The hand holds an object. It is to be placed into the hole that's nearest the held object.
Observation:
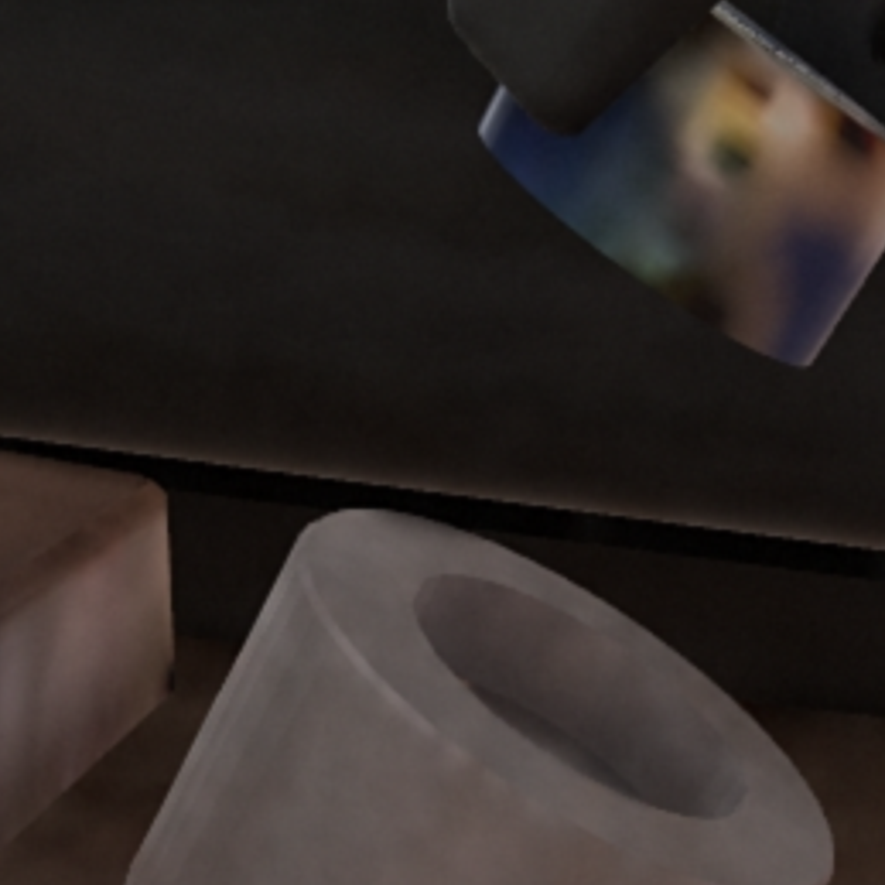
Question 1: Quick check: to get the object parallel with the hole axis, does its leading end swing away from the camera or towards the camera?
towards
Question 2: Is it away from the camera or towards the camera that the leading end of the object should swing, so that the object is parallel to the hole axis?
towards
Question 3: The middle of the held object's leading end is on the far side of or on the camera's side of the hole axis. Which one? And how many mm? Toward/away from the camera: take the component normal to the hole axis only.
11.5 mm to the far side
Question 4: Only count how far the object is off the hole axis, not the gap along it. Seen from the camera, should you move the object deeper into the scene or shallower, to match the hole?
Shallower
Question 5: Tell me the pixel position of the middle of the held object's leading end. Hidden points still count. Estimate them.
[651, 245]
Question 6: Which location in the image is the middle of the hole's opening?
[586, 693]
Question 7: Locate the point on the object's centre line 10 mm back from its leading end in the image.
[722, 122]
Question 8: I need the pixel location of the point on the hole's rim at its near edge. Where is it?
[558, 760]
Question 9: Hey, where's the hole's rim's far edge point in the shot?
[610, 639]
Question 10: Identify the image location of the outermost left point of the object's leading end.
[481, 122]
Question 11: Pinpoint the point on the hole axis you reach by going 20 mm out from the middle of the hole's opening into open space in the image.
[721, 480]
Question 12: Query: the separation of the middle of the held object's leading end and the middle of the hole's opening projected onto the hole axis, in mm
29.3
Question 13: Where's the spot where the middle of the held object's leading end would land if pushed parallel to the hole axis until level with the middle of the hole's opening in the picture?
[470, 564]
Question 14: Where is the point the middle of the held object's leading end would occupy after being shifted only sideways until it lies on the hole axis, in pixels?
[790, 370]
